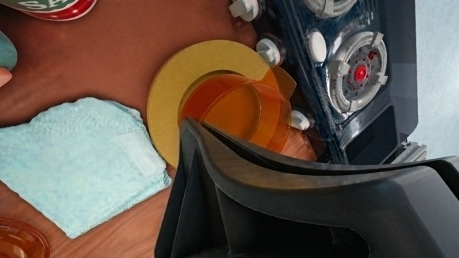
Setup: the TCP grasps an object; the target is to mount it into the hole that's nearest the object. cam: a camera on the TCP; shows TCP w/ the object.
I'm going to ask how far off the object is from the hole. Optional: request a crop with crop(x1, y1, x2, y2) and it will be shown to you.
crop(140, 20, 300, 180)
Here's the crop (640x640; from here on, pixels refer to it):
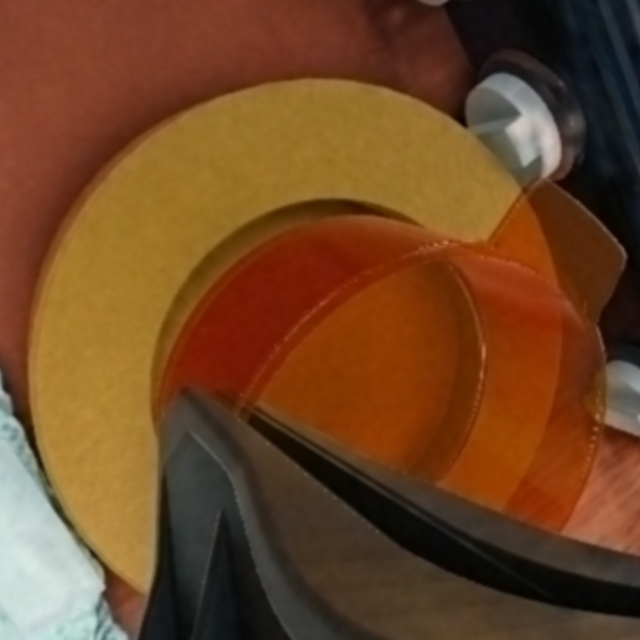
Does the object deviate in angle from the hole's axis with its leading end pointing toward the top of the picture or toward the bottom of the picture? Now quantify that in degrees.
up, 7°
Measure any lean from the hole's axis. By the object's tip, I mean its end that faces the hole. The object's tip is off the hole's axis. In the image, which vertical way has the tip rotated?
Up
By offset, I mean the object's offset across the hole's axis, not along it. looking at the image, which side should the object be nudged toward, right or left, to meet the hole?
right
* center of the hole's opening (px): (333, 386)
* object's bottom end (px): (338, 403)
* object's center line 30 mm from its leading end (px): (412, 461)
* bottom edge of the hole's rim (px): (335, 545)
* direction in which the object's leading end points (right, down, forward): [-0.50, -0.41, 0.77]
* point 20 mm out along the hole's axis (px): (367, 409)
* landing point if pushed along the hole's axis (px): (315, 386)
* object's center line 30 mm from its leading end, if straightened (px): (397, 447)
